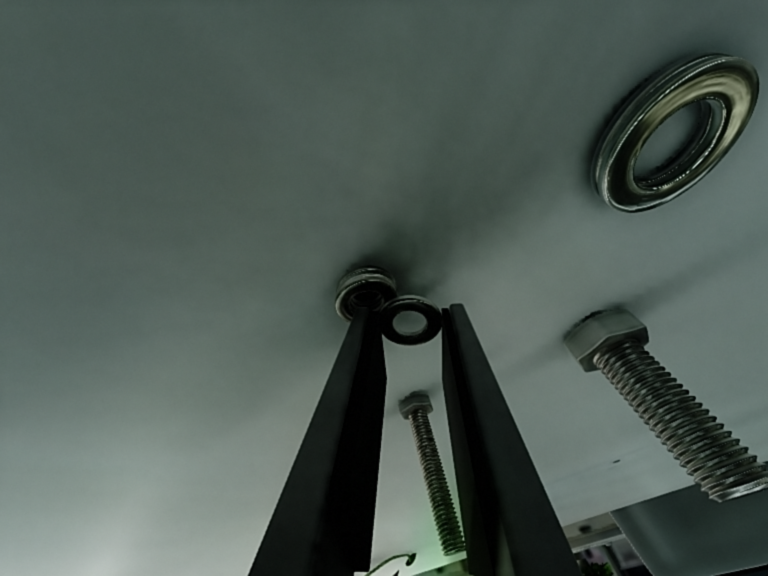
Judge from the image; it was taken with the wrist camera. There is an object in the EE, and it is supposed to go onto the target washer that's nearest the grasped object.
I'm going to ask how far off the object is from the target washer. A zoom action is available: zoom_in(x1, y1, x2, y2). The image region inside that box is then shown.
zoom_in(270, 140, 530, 400)
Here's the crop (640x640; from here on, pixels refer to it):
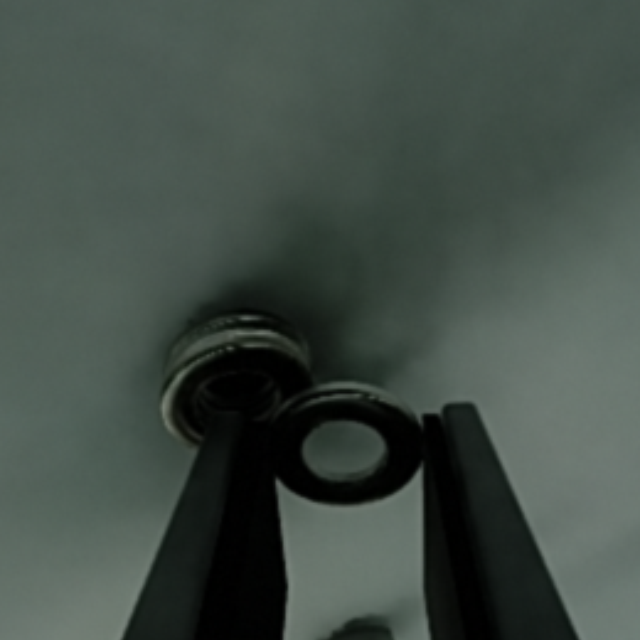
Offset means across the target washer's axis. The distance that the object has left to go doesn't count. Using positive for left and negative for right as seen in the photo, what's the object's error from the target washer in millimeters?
-12 mm
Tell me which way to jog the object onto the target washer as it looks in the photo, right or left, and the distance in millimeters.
Left, 12 millimeters
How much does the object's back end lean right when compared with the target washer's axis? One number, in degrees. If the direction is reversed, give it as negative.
-12
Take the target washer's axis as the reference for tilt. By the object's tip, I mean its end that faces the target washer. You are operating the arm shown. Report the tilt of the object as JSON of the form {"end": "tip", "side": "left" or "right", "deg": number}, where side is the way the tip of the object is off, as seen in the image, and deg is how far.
{"end": "tip", "side": "right", "deg": 12}
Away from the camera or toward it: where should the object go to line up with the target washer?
Toward it
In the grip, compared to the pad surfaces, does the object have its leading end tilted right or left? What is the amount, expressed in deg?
Can't tell exactly from this view: somewhere between 11° left and 26° right. I'd look again from closer, or from another side.
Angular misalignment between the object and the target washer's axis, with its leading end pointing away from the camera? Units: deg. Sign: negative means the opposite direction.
8
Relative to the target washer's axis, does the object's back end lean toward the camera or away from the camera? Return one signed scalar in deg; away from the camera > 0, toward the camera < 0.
-8
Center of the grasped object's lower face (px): [343, 442]
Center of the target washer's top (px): [239, 404]
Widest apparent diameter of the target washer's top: 157 px
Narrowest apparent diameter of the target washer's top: 110 px
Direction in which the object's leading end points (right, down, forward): [0.06, -0.59, 0.81]
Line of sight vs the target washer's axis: 45°
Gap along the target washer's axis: 5 mm
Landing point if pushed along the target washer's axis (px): [333, 412]
